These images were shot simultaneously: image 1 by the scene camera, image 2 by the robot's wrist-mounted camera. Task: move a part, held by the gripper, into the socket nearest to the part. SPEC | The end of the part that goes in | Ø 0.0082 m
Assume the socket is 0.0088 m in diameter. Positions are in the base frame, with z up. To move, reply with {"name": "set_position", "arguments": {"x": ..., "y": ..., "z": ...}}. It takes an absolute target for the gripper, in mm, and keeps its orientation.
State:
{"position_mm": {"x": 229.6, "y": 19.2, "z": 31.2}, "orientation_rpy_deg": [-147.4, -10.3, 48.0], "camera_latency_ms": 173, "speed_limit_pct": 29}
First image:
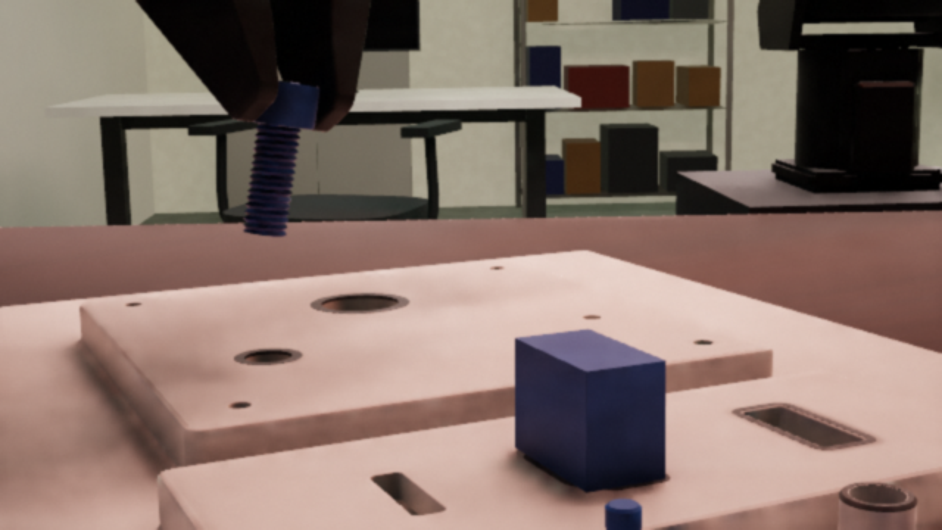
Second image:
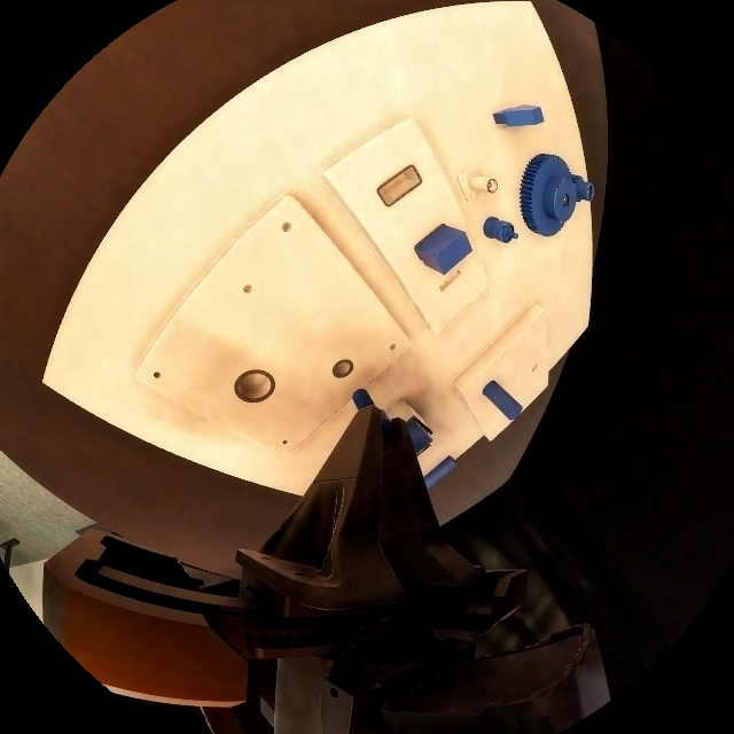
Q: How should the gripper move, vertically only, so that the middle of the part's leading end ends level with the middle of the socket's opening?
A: {"name": "set_position", "arguments": {"x": 229.6, "y": 19.2, "z": 8.0}}
